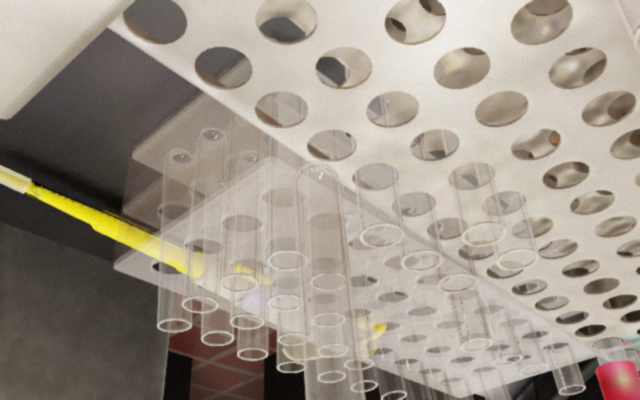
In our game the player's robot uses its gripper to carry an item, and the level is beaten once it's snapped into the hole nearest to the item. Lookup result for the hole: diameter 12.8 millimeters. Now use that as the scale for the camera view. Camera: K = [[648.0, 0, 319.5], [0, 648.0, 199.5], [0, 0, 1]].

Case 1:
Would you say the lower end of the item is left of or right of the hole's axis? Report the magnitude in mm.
4.6 mm left

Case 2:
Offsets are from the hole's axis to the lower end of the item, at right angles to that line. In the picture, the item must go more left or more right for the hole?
More right

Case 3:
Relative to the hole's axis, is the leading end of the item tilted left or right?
left

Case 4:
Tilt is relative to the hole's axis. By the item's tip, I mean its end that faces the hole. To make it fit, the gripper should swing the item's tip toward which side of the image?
Right

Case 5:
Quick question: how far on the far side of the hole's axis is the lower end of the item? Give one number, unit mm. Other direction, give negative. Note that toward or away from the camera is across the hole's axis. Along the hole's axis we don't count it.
-3.2

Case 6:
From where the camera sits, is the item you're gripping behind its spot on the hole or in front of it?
In front

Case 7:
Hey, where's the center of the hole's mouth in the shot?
(331, 146)

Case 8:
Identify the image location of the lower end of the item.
(314, 166)

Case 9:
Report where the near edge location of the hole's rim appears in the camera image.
(331, 129)

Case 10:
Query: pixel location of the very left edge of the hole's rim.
(306, 147)

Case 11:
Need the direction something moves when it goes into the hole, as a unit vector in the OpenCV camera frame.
[-0.04, -0.81, 0.58]

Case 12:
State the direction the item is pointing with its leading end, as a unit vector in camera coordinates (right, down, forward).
[-0.08, -0.81, 0.58]

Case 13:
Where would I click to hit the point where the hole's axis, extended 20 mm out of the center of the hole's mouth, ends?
(335, 210)

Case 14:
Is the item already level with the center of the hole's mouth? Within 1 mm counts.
no

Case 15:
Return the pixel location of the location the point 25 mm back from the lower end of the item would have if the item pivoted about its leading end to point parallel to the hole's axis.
(318, 254)

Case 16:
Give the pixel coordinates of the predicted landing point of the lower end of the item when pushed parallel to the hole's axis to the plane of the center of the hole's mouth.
(313, 139)
